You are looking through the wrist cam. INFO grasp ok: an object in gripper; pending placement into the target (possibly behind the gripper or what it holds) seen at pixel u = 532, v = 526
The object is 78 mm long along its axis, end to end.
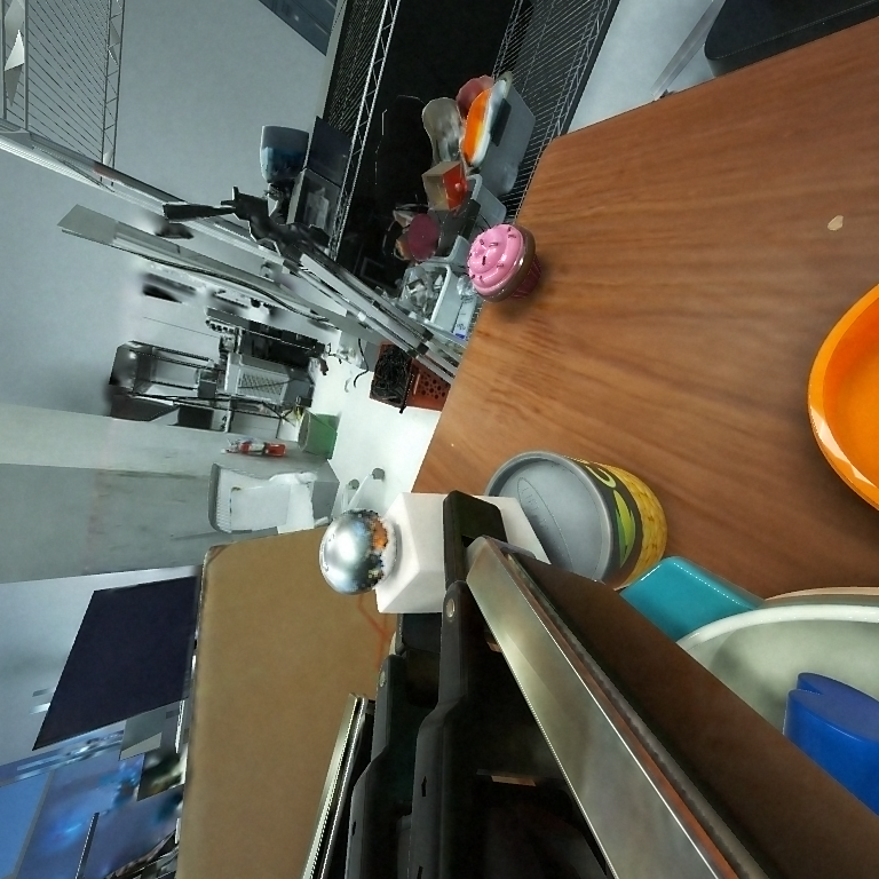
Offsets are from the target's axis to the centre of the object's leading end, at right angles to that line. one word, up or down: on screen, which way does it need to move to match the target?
up
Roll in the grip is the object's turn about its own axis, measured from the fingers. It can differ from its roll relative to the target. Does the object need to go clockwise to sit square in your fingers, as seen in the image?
No
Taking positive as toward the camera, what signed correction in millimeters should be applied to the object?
+8 mm
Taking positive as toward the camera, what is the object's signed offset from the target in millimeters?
-8 mm
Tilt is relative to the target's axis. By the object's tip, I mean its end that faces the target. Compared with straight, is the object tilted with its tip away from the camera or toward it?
It's tilted with its tip toward the camera.
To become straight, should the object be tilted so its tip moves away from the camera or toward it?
It should be tilted so its tip moves away from the camera.
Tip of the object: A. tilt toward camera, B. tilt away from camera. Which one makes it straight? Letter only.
B
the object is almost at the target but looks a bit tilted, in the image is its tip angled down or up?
its tip is angled down.
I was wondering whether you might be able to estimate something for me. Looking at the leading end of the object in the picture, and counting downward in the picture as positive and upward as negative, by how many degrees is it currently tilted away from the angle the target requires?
+6°
